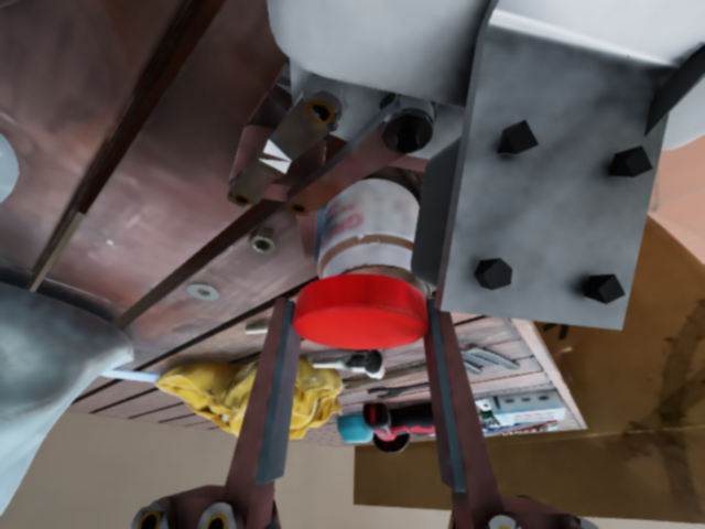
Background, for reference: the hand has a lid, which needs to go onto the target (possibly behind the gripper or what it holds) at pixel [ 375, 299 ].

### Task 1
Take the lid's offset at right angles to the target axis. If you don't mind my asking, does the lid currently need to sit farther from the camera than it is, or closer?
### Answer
farther

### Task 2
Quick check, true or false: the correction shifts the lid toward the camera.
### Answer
False

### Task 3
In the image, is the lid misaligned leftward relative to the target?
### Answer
Yes

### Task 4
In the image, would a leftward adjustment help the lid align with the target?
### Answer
No

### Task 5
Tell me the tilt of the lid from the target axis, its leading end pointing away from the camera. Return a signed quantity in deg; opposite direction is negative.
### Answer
-7

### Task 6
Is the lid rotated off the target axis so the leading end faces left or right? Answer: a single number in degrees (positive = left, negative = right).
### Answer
-1
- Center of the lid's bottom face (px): [360, 304]
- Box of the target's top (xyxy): [321, 264, 431, 324]
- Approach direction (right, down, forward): [0.01, -0.77, 0.64]
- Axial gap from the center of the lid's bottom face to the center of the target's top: 5 mm
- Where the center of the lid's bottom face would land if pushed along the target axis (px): [360, 294]
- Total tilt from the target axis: 8 degrees
